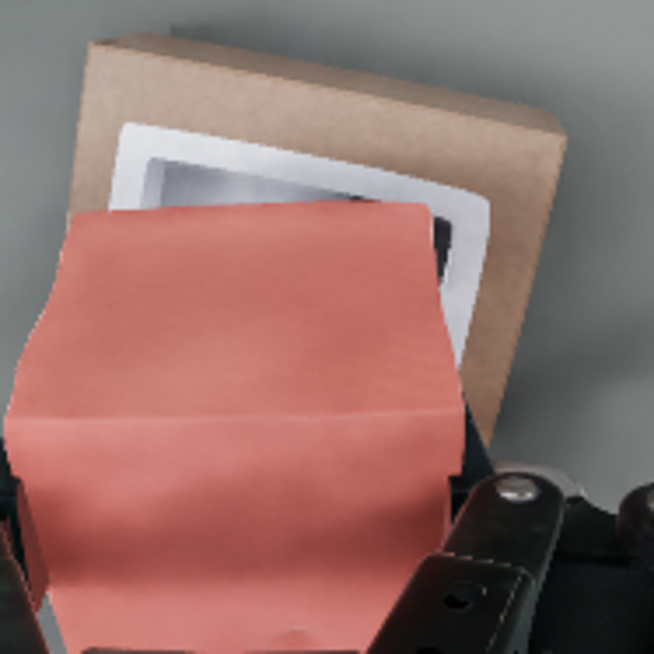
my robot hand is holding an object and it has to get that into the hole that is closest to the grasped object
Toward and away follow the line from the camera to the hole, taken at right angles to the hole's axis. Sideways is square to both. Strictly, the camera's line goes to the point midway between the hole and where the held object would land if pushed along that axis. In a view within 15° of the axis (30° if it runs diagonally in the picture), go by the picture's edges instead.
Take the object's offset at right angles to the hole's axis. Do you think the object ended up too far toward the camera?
Yes
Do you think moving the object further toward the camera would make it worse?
Yes
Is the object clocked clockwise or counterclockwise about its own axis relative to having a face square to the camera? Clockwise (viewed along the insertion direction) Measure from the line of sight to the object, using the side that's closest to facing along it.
counterclockwise
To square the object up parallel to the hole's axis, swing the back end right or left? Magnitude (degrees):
16° left
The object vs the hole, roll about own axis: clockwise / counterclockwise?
counterclockwise
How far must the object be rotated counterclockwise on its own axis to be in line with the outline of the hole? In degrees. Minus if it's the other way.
-10
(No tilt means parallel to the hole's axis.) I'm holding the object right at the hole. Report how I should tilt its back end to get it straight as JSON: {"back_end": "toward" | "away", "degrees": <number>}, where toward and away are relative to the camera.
{"back_end": "toward", "degrees": 7}
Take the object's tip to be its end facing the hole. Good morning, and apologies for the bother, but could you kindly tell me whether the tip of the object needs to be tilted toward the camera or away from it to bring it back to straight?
Away
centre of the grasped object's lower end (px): (259, 344)
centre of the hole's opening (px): (275, 324)
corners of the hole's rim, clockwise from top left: (145, 151), (462, 217), (398, 482), (113, 414)
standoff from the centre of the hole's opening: 0.0205 m
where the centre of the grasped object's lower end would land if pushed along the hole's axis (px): (279, 308)
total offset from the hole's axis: 0.0037 m
